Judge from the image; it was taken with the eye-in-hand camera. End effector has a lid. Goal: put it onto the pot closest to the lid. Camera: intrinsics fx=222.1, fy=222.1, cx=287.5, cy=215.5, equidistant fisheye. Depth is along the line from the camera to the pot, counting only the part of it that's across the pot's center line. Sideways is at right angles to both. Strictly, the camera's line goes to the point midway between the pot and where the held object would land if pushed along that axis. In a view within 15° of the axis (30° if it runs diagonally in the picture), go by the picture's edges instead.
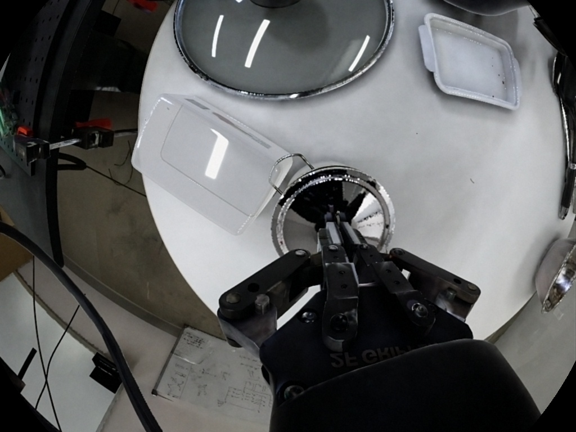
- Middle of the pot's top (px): [333, 226]
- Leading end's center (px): [334, 230]
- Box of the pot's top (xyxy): [273, 165, 390, 275]
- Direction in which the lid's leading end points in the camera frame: [0.04, -0.42, 0.91]
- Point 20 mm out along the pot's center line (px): [337, 237]
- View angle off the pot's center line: 24.8°
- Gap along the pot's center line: 6 mm
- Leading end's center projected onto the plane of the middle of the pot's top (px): [333, 227]
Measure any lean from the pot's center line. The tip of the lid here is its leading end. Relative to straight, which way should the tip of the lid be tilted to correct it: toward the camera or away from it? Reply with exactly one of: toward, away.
away
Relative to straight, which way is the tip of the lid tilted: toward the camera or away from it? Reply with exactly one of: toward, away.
toward
